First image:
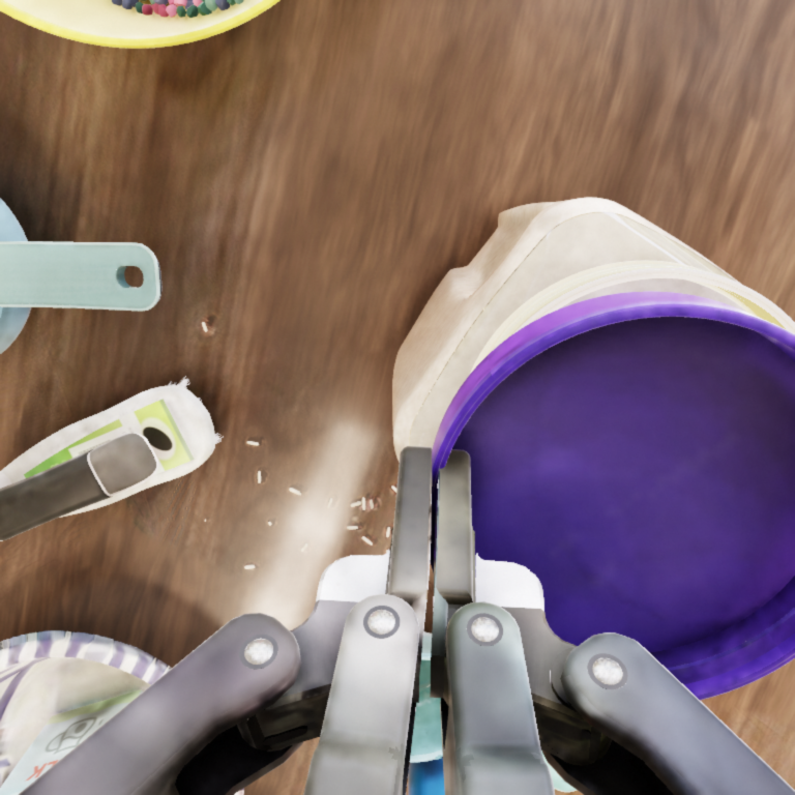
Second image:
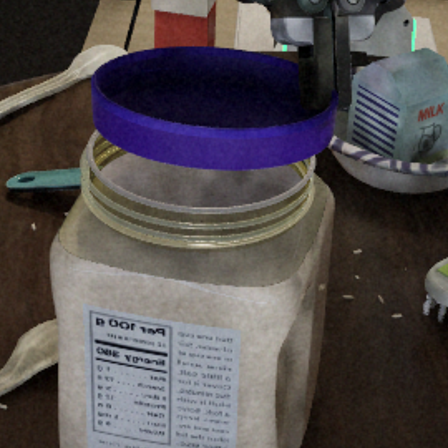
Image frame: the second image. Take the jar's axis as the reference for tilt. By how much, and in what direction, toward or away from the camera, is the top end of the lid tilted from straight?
7° away from the camera
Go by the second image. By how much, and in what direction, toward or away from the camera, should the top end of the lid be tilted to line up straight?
7° toward the camera
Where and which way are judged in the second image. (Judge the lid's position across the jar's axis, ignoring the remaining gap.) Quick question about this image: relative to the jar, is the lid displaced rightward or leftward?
It's displaced rightward.
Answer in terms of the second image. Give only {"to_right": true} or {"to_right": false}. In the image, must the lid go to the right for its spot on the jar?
{"to_right": false}
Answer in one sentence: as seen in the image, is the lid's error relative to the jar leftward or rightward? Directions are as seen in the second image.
Its error is rightward.
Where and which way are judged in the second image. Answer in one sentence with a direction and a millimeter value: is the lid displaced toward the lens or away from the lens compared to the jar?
It is displaced 7.4 mm away from the lens.
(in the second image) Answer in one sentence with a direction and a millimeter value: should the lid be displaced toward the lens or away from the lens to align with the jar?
It should be displaced 7.4 mm toward the lens.
